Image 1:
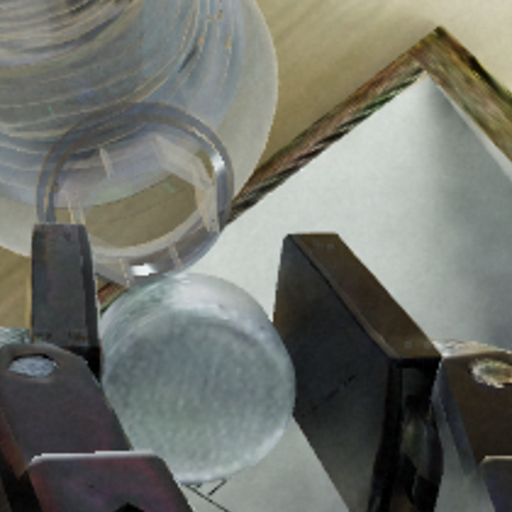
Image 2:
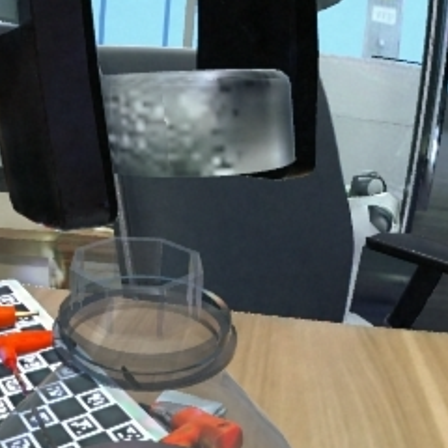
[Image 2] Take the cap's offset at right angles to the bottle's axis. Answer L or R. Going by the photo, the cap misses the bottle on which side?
R
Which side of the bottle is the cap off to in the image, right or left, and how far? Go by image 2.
Right, 7 mm
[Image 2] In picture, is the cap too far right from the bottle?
Yes
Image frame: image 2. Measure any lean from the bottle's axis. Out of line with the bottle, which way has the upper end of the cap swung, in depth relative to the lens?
Away from the lens
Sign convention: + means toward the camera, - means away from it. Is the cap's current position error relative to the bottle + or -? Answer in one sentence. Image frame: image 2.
The error is +.
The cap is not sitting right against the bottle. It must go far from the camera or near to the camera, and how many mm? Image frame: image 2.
Far from the camera, by 7 mm.
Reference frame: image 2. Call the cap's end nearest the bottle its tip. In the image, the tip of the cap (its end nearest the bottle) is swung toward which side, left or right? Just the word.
right
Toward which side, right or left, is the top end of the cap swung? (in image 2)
left
